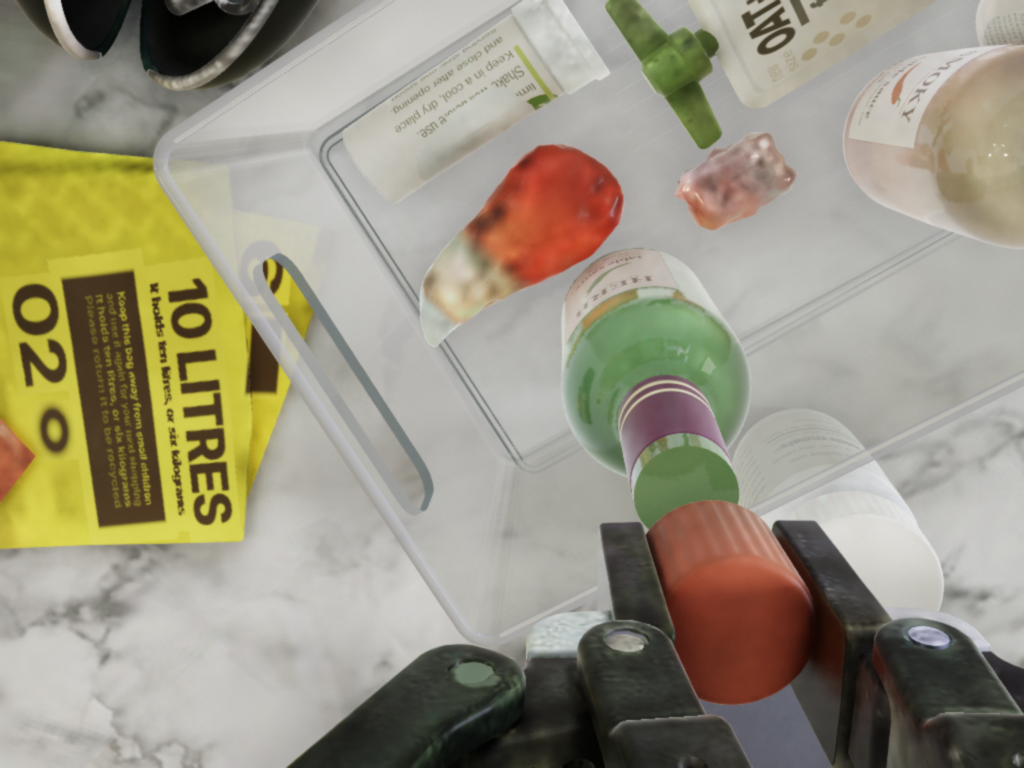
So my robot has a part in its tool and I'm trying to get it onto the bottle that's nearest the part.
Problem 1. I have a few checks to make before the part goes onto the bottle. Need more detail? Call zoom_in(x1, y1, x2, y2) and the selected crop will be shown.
zoom_in(490, 360, 870, 740)
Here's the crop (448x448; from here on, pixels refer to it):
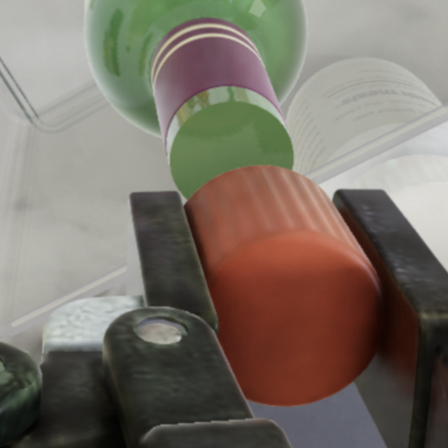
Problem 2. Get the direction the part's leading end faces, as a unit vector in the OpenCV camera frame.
[0.00, -0.26, 0.97]
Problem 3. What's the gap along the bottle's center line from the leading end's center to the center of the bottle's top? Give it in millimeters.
36 mm
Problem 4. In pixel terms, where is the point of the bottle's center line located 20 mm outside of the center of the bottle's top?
(246,210)
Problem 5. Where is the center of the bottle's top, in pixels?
(231,159)
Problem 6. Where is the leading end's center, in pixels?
(256,246)
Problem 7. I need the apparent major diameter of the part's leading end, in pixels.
175 px
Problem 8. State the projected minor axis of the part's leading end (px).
158 px
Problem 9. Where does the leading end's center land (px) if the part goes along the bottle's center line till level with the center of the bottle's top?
(228,149)
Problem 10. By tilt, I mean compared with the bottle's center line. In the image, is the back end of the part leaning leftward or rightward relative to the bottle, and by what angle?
Rightward, 3°
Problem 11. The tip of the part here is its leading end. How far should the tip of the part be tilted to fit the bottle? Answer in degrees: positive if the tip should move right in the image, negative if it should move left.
+3°
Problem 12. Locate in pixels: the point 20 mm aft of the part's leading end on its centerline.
(287,317)
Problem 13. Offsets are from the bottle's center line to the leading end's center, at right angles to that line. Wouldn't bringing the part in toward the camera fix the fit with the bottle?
No
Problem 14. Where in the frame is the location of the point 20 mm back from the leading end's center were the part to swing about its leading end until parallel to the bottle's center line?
(277,320)
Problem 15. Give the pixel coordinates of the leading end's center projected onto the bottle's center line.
(259,258)
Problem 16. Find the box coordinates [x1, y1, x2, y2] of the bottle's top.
[169, 101, 294, 216]
